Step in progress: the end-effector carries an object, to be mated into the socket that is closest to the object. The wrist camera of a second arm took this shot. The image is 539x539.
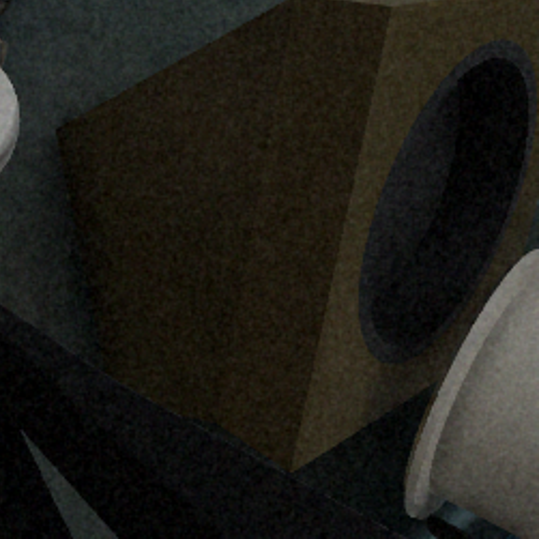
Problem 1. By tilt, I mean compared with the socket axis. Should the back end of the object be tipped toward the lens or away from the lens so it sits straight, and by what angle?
Toward the lens, 4°
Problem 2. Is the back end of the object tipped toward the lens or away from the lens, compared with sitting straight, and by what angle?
Away from the lens, 4°
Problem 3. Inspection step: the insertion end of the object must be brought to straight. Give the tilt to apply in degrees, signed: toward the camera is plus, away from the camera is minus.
-4°
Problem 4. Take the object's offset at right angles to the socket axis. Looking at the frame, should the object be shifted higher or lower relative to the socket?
Higher
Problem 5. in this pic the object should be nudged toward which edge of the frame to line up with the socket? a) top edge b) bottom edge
a
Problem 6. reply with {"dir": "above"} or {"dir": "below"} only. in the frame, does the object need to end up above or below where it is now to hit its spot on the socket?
{"dir": "above"}
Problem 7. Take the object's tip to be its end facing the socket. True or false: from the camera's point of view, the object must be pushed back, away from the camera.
False
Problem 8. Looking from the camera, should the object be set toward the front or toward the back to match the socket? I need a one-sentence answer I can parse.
It should be set toward the front.
